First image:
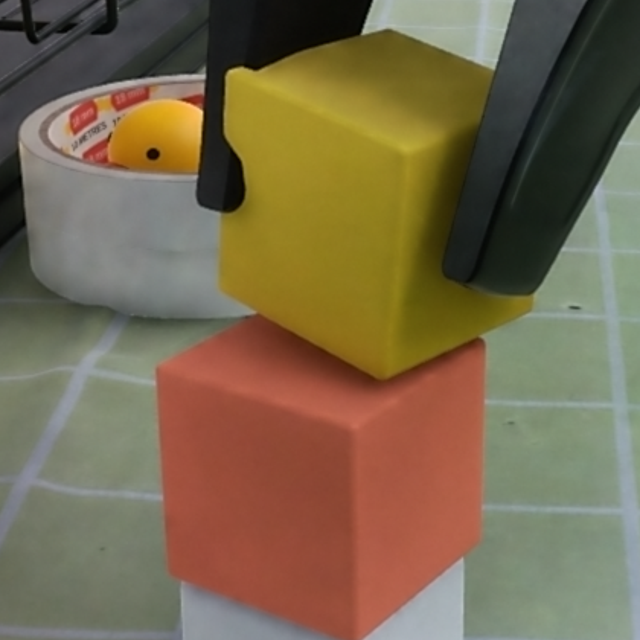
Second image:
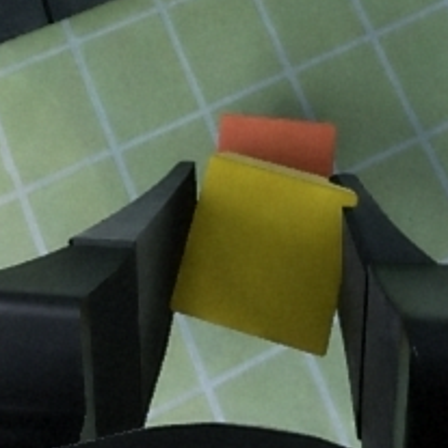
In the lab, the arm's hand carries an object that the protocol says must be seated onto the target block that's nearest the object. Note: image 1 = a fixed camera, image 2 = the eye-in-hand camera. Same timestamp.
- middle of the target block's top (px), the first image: (324, 349)
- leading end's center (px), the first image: (376, 302)
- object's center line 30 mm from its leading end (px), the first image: (393, 115)
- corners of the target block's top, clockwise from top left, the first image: (150, 364), (299, 285), (490, 335), (353, 426)
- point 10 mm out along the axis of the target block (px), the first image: (322, 286)
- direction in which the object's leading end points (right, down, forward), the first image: [-0.11, 0.86, 0.50]
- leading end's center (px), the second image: (268, 226)
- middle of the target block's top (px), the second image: (274, 179)
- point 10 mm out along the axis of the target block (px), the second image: (278, 183)
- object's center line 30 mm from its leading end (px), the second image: (265, 247)
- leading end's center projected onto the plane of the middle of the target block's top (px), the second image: (267, 223)
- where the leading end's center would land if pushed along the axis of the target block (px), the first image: (376, 322)
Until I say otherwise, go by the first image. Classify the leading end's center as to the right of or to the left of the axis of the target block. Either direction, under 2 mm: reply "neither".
right
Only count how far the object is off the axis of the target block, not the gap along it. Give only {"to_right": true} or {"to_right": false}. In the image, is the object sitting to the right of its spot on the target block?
{"to_right": true}
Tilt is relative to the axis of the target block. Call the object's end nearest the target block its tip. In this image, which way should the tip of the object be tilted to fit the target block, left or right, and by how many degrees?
Right, 5 degrees
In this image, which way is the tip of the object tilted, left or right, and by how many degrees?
Left, 5 degrees
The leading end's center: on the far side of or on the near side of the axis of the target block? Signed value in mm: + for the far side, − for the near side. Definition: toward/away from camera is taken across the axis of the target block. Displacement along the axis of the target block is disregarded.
10
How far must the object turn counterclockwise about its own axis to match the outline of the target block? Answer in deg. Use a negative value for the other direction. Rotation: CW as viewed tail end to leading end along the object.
9
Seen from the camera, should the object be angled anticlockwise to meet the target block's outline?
Yes
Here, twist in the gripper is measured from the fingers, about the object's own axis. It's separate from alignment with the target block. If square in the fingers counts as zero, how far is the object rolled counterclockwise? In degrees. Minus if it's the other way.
-12
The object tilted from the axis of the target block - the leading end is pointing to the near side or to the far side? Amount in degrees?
far side, 5°
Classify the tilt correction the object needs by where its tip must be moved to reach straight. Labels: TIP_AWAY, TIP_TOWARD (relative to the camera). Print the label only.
TIP_TOWARD
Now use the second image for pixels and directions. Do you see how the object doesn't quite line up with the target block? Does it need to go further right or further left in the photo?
It needs to go further right.
